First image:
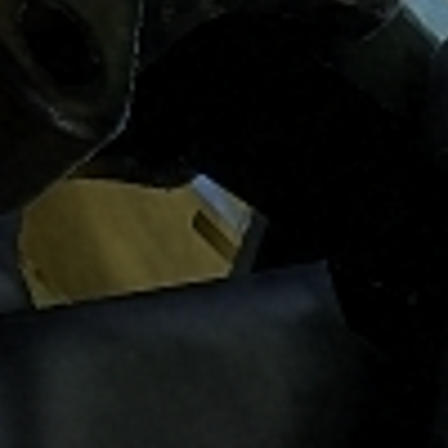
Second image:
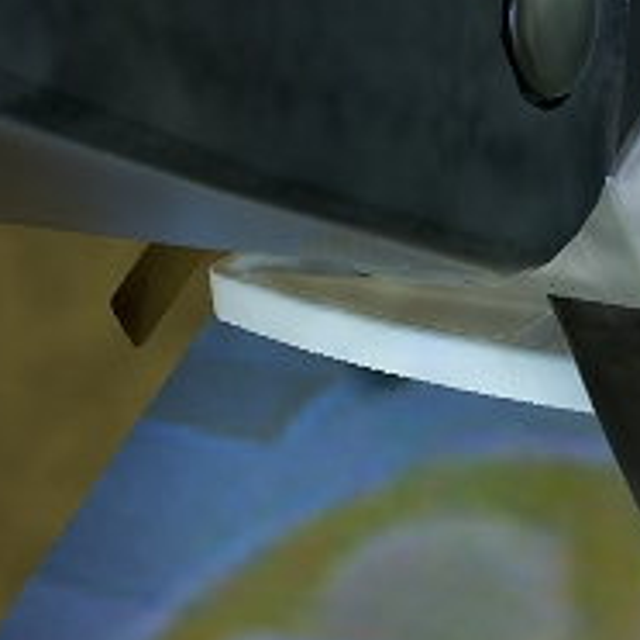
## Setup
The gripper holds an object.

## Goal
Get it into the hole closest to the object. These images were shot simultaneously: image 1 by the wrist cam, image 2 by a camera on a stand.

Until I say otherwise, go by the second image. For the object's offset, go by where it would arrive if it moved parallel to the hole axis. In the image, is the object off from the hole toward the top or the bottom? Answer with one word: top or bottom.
bottom

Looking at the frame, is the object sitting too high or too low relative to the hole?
Too low

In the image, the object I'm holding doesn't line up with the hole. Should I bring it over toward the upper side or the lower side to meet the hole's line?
upper

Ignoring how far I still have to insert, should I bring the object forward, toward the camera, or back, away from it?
I should bring it forward.

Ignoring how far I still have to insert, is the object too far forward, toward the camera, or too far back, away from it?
It's too far back.

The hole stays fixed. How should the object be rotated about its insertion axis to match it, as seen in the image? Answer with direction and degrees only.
counterclockwise 25 degrees

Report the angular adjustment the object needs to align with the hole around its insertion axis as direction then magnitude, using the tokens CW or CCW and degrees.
CCW 25
